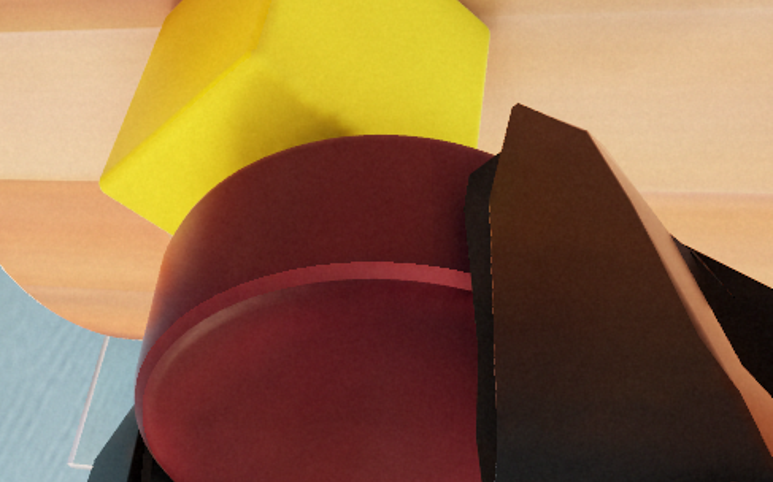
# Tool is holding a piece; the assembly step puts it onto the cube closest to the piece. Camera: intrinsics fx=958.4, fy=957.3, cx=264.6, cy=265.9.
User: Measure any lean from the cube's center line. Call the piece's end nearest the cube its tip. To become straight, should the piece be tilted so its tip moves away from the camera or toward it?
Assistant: It should be tilted so its tip moves toward the camera.
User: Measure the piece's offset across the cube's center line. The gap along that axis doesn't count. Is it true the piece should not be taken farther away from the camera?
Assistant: No
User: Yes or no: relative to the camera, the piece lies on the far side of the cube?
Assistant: No
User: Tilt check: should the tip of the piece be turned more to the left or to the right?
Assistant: right
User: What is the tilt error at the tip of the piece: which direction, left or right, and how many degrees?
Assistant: Left, 6°
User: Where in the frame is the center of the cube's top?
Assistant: (273, 204)
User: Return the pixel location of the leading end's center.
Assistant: (379, 299)
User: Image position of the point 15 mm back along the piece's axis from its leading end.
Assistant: (376, 428)
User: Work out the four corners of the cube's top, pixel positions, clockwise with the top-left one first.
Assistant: (91, 189), (251, 54), (473, 221), (289, 312)
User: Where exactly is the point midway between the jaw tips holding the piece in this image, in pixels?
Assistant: (378, 336)
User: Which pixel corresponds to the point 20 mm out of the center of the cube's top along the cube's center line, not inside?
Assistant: (230, 367)
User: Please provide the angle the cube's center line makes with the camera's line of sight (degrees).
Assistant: 52°
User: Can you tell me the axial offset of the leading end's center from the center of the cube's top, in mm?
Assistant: 10.4 mm
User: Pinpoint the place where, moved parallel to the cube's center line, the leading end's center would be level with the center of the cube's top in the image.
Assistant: (393, 217)
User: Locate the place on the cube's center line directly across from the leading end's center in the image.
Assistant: (252, 284)
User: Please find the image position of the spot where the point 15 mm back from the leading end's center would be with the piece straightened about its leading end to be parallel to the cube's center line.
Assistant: (355, 439)
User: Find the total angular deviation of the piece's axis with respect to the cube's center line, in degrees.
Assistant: 11°
